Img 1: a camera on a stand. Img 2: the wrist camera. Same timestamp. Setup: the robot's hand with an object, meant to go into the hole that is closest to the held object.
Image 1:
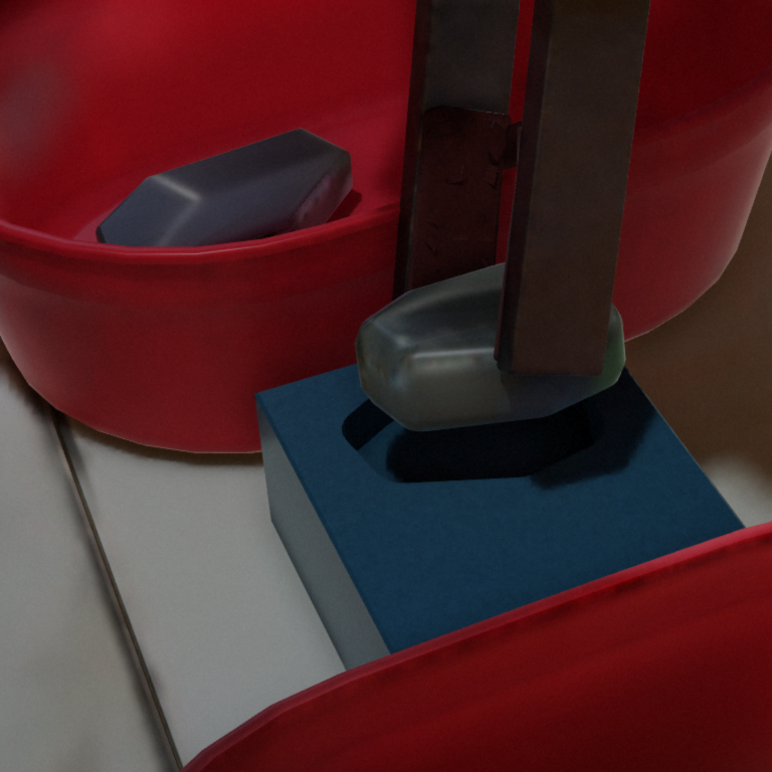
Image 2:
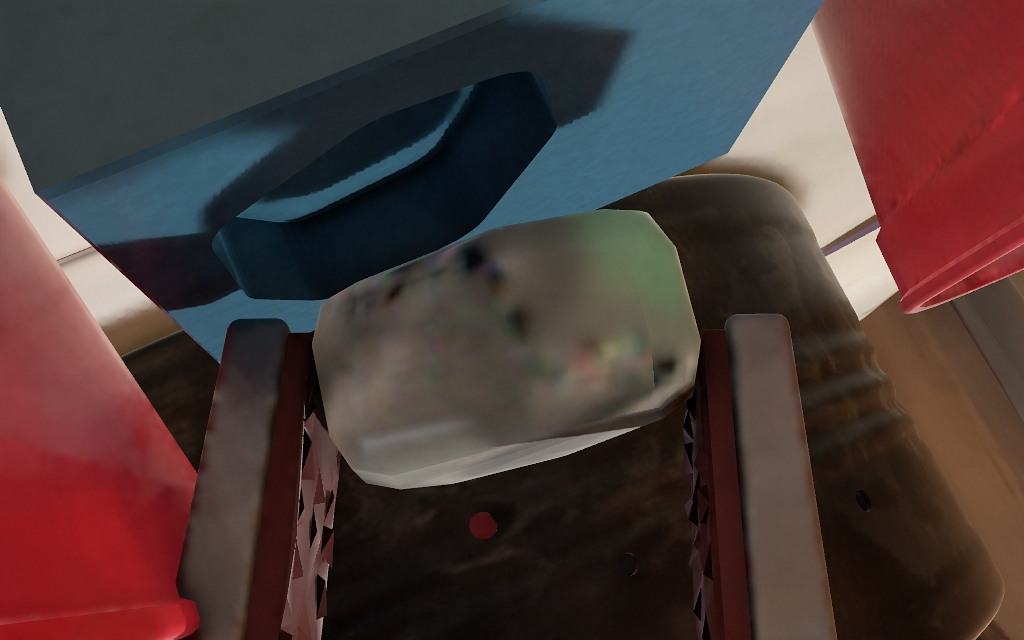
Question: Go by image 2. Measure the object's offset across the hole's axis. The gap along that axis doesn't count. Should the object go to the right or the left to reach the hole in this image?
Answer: The left
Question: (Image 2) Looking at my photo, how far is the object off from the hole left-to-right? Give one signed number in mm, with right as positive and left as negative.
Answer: +5 mm
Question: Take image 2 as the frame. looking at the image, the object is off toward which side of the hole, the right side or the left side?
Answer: the right side
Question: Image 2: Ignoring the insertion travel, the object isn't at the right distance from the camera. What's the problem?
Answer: It's too close to the camera.
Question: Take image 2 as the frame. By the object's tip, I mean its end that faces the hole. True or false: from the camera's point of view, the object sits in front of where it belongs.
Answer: True
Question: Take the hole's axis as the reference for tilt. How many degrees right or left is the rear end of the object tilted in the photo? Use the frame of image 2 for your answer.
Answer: 12° left.
